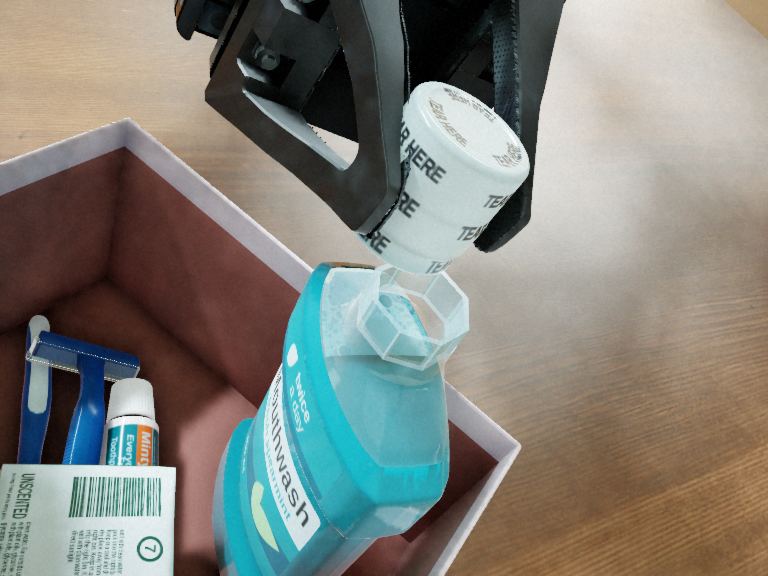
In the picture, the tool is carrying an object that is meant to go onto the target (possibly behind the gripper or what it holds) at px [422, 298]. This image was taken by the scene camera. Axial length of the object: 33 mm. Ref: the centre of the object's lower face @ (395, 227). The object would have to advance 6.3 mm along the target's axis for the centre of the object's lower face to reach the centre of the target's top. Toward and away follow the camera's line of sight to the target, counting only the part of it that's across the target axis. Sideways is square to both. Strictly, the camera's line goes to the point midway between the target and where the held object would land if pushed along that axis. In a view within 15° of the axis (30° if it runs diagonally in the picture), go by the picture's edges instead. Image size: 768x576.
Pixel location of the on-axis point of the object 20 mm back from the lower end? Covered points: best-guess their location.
(442, 168)

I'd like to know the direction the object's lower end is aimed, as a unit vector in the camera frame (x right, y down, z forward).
[-0.52, 0.62, 0.59]

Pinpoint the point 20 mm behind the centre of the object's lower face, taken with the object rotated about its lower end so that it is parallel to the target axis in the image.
(430, 167)

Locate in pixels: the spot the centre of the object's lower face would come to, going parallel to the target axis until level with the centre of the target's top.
(386, 244)

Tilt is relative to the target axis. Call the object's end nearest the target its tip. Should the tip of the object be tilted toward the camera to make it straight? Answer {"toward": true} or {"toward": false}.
{"toward": false}

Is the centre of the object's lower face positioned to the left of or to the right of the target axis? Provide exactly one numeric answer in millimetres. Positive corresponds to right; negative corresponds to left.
-14

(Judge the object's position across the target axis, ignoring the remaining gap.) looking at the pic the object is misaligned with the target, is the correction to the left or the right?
to the right

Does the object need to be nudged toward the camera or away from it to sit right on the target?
Toward it

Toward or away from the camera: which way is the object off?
Away from the camera

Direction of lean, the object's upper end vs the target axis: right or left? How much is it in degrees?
7° right

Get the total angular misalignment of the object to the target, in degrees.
11
